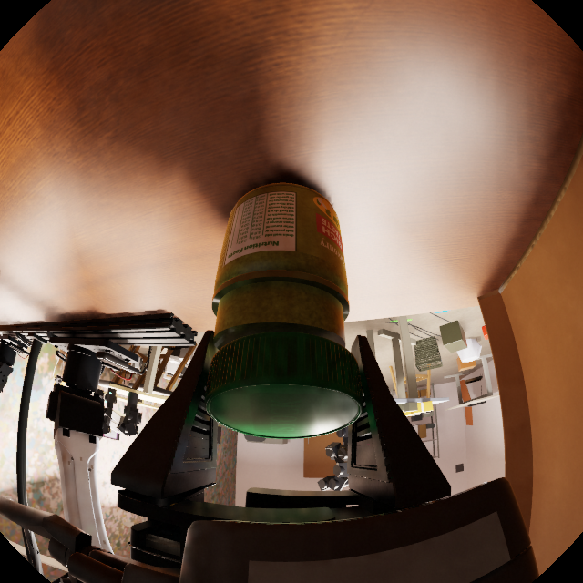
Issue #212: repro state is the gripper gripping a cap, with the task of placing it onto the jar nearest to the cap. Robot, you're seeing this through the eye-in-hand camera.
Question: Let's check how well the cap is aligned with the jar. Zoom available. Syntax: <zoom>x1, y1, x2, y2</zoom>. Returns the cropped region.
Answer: <zoom>180, 210, 410, 440</zoom>
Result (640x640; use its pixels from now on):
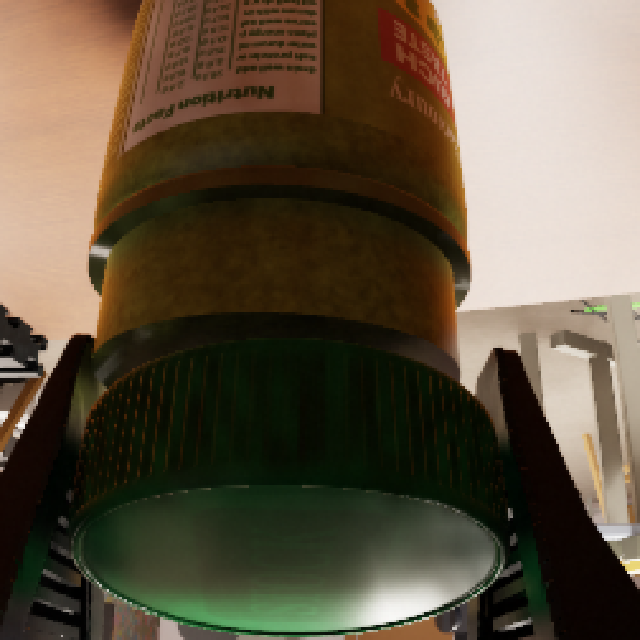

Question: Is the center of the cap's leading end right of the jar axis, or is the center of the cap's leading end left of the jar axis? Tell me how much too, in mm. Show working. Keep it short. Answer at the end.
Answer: Leading end at [290, 466], jar at [276, 387]
Gap along the axis ≈ 12.0 mm
Pushed straight on, it lands at [291, 396]
Its miss has a component of 15.7 px right
Scale that way ≈ 6.06 px/mm
Offset = 15.7 / 6.06 = 2.6 mm
=> 2.6 mm right

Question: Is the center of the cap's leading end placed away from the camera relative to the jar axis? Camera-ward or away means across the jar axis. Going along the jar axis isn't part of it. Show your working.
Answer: Leading end at [290, 466], jar at [276, 387]
Gap along the axis ≈ 12.0 mm
Pushed straight on, it lands at [291, 396]
Its miss has a component of 8.4 px away from the camera
Scale that way ≈ 1.8 px/mm
Offset = 8.4 / 1.8 = 4.7 mm
=> Yes

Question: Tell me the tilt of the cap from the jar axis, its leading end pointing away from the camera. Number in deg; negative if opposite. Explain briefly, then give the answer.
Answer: If it were straight, the cap would be seen about 78° from end-on
It's seen about 61° from end-on
Its back end leans 78 - 61 = 17° toward the camera, so its leading end points away from the camera
=> 17

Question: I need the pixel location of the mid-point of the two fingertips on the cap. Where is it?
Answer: [294, 364]

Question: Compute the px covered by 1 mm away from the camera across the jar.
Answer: 1.9

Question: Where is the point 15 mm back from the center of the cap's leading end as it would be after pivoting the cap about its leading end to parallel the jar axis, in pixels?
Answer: [288, 556]
